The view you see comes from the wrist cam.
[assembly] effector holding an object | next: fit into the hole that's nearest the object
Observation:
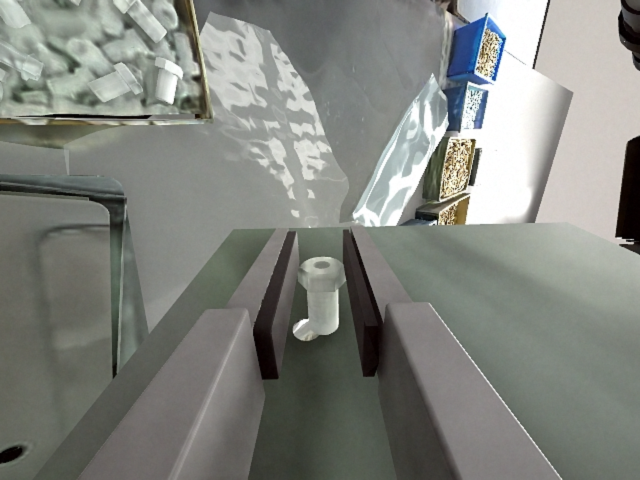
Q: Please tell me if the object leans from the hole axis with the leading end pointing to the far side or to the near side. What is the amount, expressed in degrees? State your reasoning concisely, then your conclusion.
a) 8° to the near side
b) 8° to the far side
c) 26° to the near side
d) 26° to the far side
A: If it were straight, the object would be seen about 42° from end-on
It's seen about 50° from end-on
Its rear end leans 50 - 42 = 8° to the far side, so its leading end points to the near side
Answer: a
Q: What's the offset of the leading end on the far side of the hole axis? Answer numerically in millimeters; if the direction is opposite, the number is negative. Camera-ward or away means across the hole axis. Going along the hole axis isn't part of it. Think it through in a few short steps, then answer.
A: Leading end at [323, 325], hole at [307, 328]
Gap along the axis ≈ 3.7 mm
Pushed straight in, it lands at [324, 332]
Its miss has a component of 5.4 px to the near side
Scale that way ≈ 2.11 px/mm
Offset = 5.4 / 2.11 = 2.6 mm
Answer: -2.6
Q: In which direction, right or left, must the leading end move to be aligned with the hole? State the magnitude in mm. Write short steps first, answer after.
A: Leading end at [323, 325], hole at [307, 328]
Gap along the axis ≈ 3.7 mm
Pushed straight in, it lands at [324, 332]
Its miss has a component of 16.4 px right
Scale that way ≈ 2.6 px/mm
Offset = 16.4 / 2.6 = 6.3 mm
Answer: Left, 6.3 mm
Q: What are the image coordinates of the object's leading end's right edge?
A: [338, 324]
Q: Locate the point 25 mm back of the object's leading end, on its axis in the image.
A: [321, 264]
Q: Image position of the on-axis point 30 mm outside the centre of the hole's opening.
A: [302, 264]
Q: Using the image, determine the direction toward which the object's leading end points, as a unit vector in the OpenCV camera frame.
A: [0.03, 0.94, 0.33]
